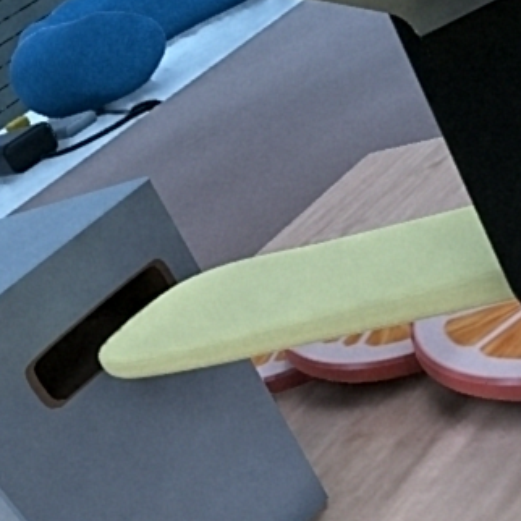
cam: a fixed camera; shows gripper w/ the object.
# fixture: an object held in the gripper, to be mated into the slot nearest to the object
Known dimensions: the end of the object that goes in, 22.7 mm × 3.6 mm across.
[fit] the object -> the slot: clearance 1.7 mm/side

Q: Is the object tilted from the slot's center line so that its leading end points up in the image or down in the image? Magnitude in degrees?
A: 4.9 degrees down
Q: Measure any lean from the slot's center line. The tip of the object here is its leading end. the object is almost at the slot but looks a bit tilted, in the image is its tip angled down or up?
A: its tip is angled down.
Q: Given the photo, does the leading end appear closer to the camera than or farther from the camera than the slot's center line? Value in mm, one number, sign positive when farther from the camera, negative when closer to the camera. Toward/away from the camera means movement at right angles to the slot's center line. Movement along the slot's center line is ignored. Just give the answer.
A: -0.1
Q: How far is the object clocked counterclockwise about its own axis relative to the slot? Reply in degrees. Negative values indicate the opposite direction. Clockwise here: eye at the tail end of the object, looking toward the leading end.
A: -0.8
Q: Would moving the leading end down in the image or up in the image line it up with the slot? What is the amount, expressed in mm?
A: 0.0 mm
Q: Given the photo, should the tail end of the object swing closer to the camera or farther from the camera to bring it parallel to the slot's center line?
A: Farther
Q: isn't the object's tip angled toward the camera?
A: no
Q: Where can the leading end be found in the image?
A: [133, 329]
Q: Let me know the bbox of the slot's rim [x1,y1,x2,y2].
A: [27, 259, 178, 407]
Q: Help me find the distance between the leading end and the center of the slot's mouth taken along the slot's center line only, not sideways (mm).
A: 6.9
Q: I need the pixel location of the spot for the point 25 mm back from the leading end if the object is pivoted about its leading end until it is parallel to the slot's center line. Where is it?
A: [251, 320]
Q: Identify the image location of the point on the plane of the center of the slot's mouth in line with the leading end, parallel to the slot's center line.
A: [106, 331]
